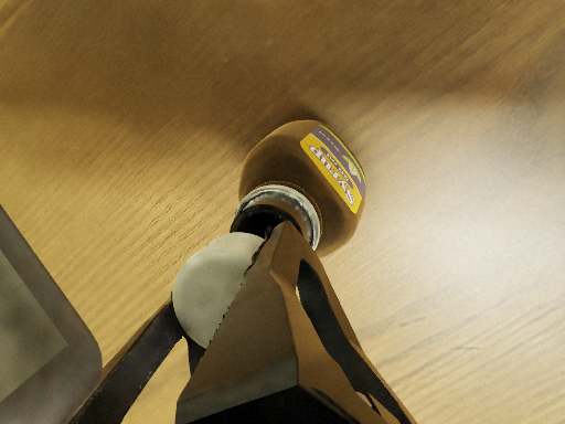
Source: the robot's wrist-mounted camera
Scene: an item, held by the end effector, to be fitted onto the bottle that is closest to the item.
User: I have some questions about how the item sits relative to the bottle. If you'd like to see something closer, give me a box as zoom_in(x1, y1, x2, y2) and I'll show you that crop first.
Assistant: zoom_in(140, 130, 380, 370)
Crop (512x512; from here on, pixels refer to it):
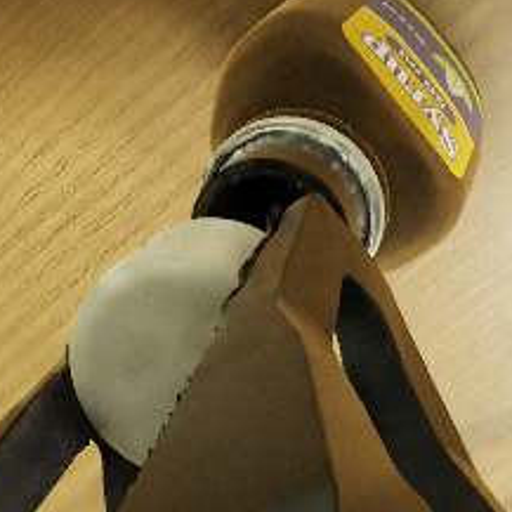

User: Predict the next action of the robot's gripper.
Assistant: Tilt the item's back end 3.1° right and 4.4° down in the image, pivoting on its leading end. Shift the item 1.0 mm right and 4.8 mm up in the image. Then slide it straight on.
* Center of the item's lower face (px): [221, 326]
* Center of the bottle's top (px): [268, 239]
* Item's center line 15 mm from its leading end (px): [176, 371]
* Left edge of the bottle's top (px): [188, 232]
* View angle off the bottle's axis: 26.2°
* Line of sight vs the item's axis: 29.4°
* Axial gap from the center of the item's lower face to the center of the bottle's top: 19.7 mm
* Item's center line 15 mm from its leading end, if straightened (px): [183, 380]
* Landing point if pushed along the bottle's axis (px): [262, 269]
